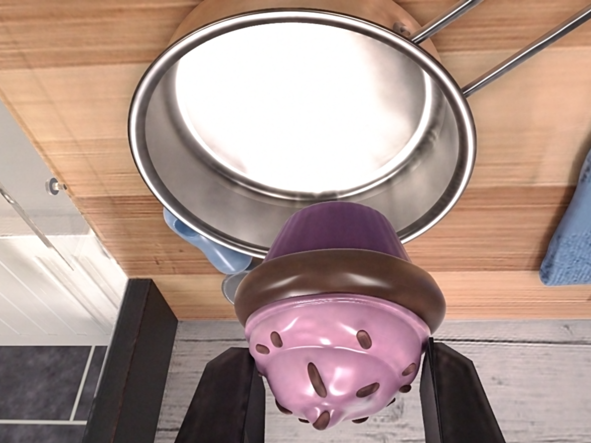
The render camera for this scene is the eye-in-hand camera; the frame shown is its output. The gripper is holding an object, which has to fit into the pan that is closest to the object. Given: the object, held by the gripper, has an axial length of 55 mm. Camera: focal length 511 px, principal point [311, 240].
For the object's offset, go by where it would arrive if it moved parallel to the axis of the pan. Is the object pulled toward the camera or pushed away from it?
pushed

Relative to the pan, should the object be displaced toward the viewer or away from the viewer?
Toward the viewer

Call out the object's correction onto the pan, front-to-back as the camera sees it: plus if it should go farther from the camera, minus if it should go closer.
-4.7 mm

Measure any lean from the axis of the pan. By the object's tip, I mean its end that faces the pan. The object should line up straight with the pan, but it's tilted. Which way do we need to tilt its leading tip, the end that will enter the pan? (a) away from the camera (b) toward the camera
a

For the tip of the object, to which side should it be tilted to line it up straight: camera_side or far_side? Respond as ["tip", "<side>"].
["tip", "far_side"]

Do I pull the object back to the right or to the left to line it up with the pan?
left

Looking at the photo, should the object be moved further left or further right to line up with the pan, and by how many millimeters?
Further left, 11.6 mm

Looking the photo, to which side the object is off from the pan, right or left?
Right
